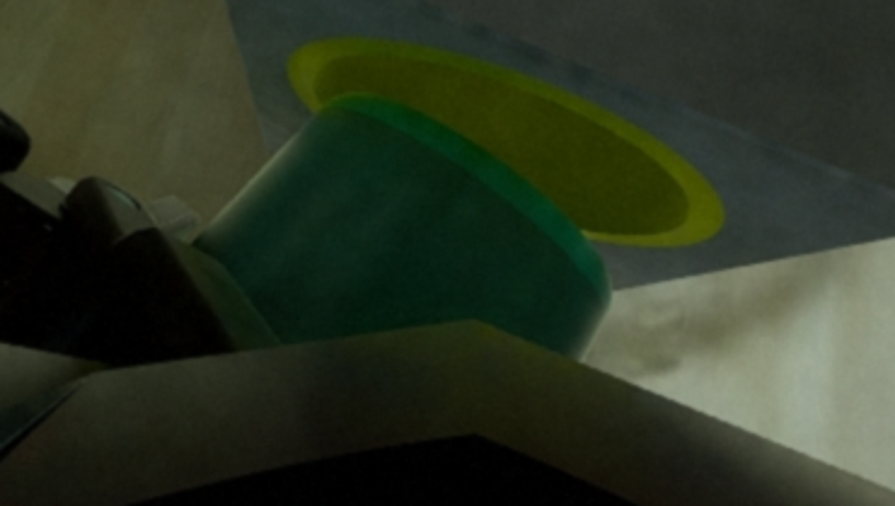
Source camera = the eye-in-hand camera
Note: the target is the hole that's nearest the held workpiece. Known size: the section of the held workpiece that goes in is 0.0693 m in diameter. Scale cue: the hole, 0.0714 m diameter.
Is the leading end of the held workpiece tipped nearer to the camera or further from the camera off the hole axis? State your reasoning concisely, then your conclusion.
If it were straight, the held workpiece would be seen about 76° from end-on
It's seen about 75° from end-on
Its rear end leans 76 - 75 = 1° nearer to the camera, so its leading end points further from the camera
=> further
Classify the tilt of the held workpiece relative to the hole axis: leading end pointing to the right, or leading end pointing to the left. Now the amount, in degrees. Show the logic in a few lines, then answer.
Leading end at [464, 198]
20 mm back along its center line: [403, 282]
If it were straight, that would be at [426, 296]
The difference has a component of 26.6 px to the left
At about 5.48 px/mm, that's 26.6 / 5.48 = 4.9 mm
Its rear end leans asin(4.9 / 20) = 14° that way, so its leading end points to the right
=> 14° right
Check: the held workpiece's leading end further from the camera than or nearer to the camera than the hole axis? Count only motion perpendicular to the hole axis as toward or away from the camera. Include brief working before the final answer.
Leading end at [464, 198], hole at [487, 154]
Gap along the axis ≈ 7.6 mm
Pushed straight in, it lands at [477, 162]
Its miss has a component of 10.6 px further from the camera
Scale that way ≈ 1.52 px/mm
Offset = 10.6 / 1.52 = 7.0 mm
=> further
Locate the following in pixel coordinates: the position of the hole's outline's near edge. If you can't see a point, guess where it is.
[514, 86]
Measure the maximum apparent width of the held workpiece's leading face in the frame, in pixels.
342
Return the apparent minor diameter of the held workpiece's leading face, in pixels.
90
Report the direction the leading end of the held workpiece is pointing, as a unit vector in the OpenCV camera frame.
[0.60, -0.75, 0.27]
